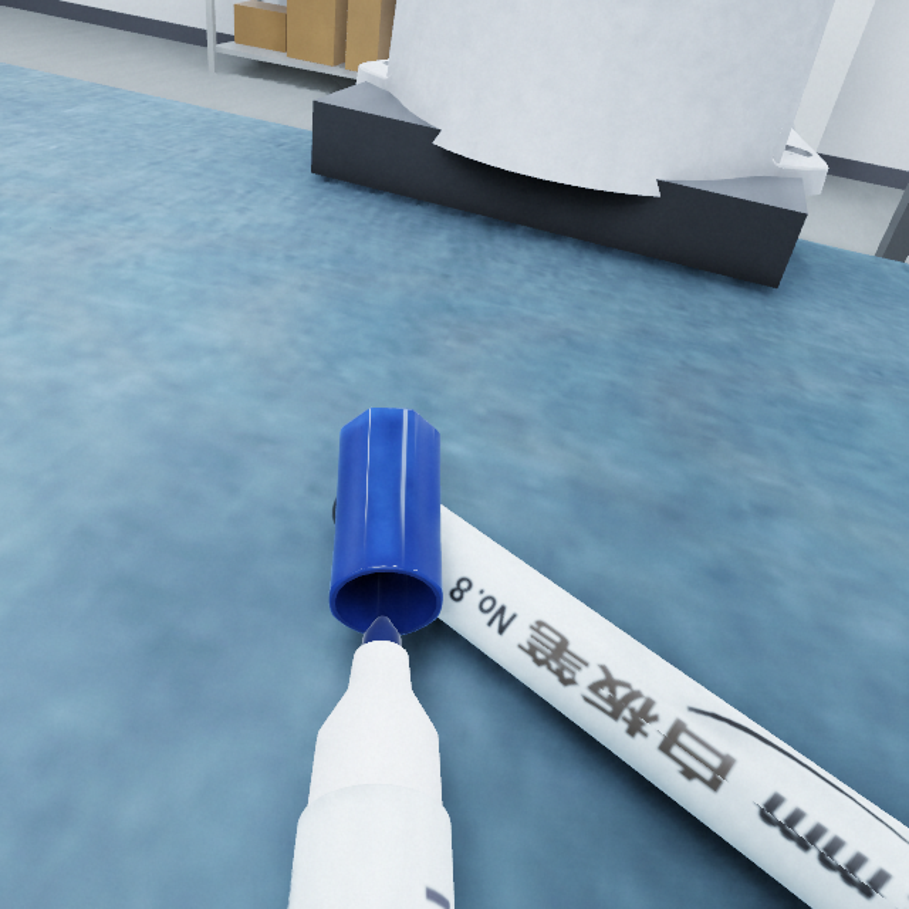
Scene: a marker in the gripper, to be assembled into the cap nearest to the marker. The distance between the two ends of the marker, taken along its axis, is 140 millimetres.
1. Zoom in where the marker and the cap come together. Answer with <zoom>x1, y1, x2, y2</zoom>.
<zoom>80, 380, 560, 860</zoom>
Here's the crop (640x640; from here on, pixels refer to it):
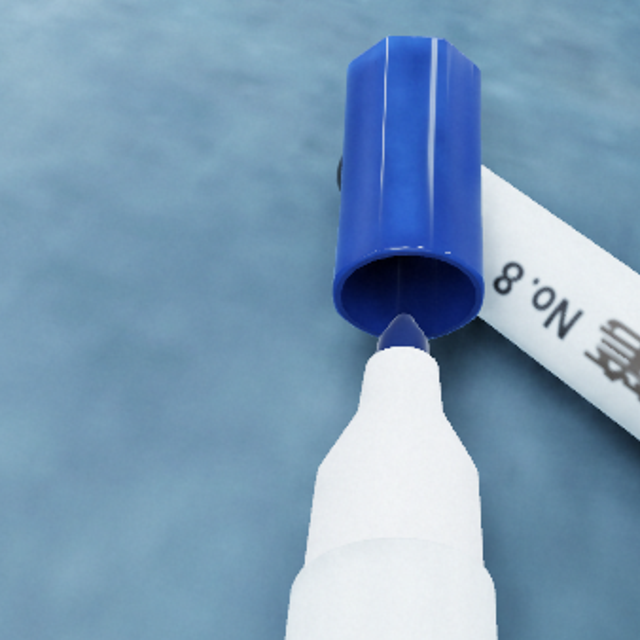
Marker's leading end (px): (403, 319)
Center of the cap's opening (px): (408, 297)
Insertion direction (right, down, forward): [-0.04, -0.68, 0.73]
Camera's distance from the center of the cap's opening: 10.2 cm
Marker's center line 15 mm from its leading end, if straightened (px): (399, 472)
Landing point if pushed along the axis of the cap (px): (404, 284)
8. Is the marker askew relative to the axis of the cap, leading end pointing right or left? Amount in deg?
0 degrees
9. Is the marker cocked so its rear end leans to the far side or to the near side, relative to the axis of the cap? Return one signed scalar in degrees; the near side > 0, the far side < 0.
7
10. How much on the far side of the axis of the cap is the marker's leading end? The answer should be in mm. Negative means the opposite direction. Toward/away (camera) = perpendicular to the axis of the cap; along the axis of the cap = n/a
-2.0
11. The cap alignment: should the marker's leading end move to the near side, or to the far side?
Far side
